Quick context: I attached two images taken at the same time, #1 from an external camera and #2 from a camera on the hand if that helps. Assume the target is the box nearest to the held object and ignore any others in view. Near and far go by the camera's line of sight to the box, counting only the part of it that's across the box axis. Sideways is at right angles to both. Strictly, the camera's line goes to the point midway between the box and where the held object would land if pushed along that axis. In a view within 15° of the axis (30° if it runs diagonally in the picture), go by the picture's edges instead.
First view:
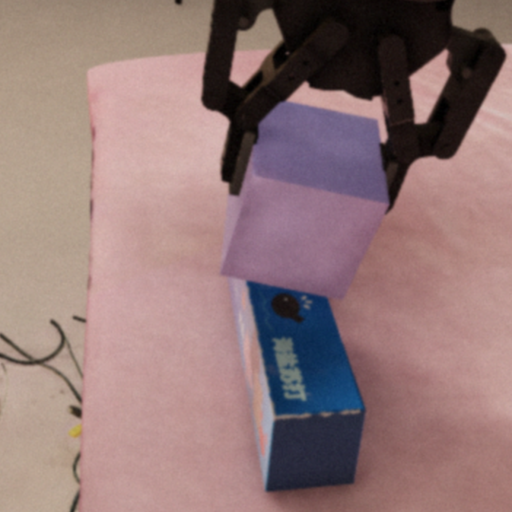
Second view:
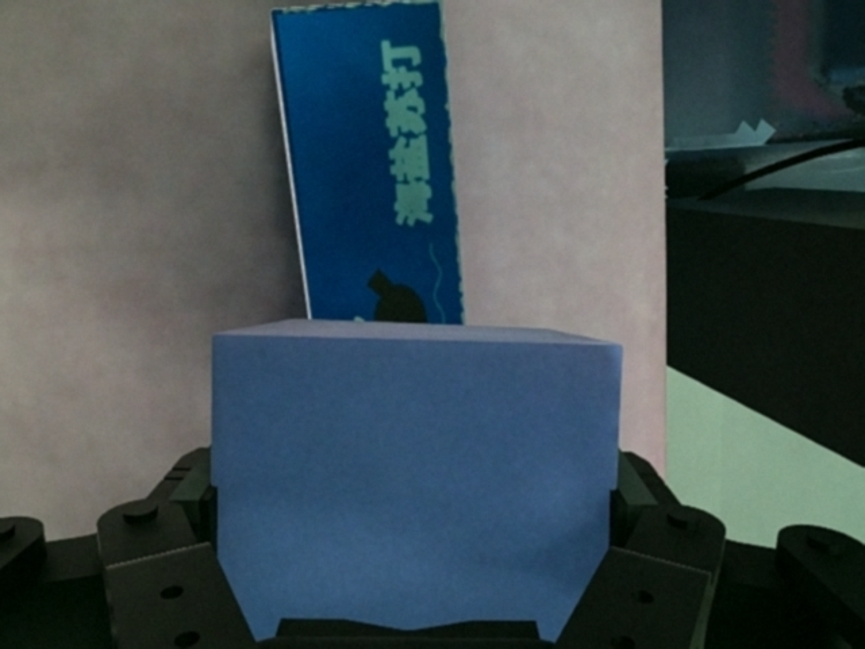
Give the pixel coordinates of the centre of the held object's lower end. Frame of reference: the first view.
(282, 244)

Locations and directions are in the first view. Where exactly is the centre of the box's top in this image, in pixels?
(285, 285)

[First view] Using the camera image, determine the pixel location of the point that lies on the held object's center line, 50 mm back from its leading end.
(308, 177)

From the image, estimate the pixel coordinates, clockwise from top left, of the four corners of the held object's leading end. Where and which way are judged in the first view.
(227, 192), (339, 216), (342, 301), (219, 275)

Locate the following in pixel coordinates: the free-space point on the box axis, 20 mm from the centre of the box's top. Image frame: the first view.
(287, 256)

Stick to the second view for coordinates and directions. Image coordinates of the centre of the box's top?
(397, 386)

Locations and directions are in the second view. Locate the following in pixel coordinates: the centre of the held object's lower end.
(416, 453)

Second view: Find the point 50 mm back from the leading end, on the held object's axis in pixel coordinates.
(413, 508)

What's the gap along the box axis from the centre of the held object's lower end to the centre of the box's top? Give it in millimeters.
20.0 mm

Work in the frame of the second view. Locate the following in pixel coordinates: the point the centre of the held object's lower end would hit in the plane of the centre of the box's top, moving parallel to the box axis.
(403, 426)

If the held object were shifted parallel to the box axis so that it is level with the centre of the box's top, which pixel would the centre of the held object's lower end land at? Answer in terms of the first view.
(281, 273)

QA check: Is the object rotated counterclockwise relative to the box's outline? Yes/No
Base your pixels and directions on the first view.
No

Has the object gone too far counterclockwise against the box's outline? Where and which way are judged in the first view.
No

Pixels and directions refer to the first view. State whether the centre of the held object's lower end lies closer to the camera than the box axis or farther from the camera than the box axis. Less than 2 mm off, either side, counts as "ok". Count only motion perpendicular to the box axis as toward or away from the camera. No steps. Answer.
farther

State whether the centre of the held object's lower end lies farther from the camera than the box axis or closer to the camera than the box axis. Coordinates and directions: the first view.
farther

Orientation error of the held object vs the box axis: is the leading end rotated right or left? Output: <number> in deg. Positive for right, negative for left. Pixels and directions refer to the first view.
-12.8

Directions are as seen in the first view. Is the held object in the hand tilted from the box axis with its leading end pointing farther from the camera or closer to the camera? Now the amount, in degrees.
farther, 10.1 degrees

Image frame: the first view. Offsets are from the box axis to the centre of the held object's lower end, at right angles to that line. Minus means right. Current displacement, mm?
2.9 mm

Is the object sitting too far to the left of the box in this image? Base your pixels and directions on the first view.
Yes
